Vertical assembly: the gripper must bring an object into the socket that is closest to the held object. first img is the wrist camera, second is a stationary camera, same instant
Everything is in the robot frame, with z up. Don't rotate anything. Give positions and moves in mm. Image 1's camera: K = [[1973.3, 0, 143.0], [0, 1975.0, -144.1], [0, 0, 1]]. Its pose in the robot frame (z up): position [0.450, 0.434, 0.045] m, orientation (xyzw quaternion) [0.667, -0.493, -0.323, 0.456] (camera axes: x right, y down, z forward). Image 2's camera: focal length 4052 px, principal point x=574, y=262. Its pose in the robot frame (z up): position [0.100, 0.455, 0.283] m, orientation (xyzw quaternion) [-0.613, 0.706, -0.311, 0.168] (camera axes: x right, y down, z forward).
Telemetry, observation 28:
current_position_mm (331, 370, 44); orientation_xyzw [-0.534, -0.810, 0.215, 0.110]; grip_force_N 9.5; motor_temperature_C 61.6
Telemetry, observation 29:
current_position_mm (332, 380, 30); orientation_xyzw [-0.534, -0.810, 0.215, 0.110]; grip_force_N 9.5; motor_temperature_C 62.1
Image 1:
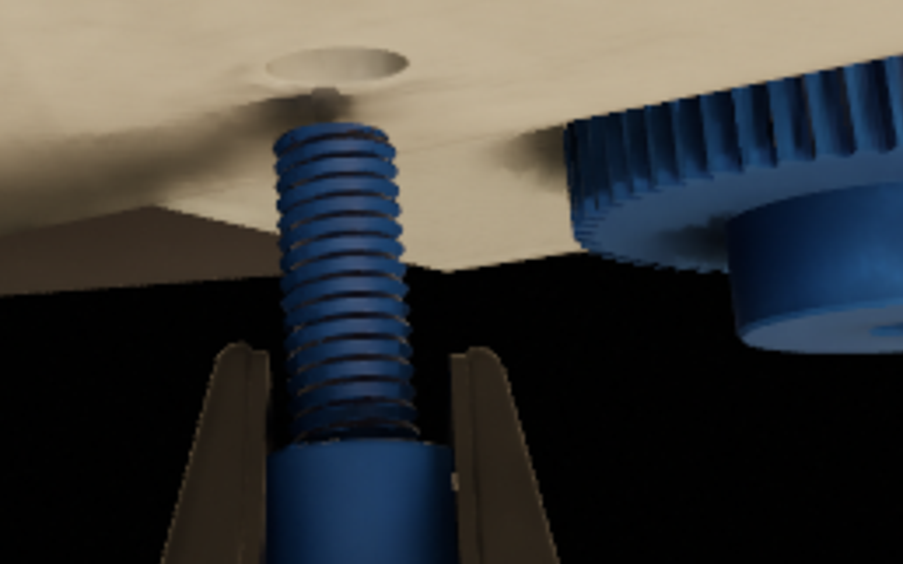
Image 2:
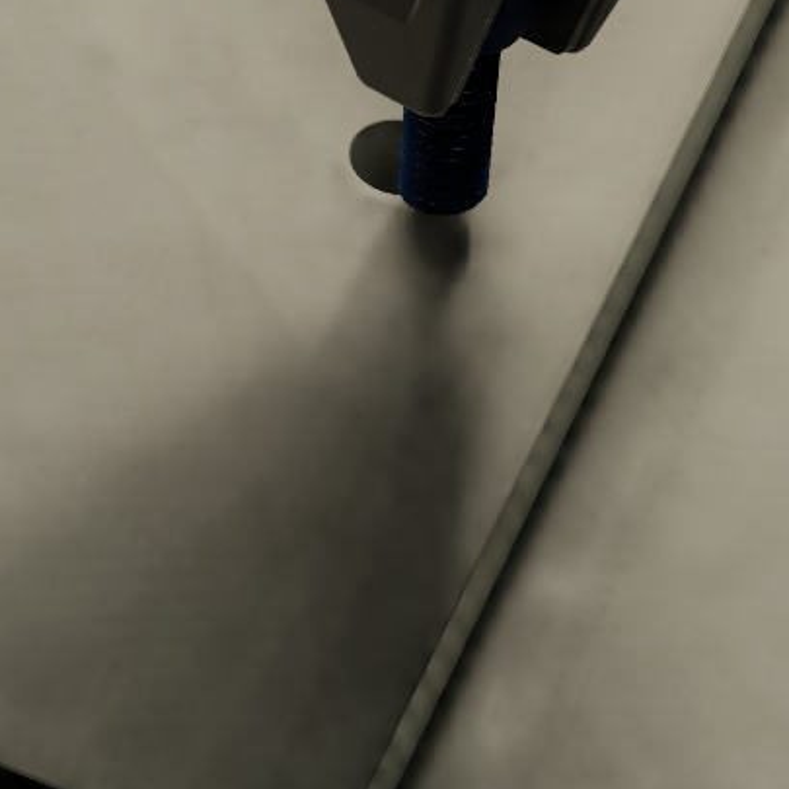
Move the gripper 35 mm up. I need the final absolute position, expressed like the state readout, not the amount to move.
(332, 380, 65)

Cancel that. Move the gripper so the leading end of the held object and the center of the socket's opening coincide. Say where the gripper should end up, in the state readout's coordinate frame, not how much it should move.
(339, 383, 27)

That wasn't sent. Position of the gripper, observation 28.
(331, 370, 44)
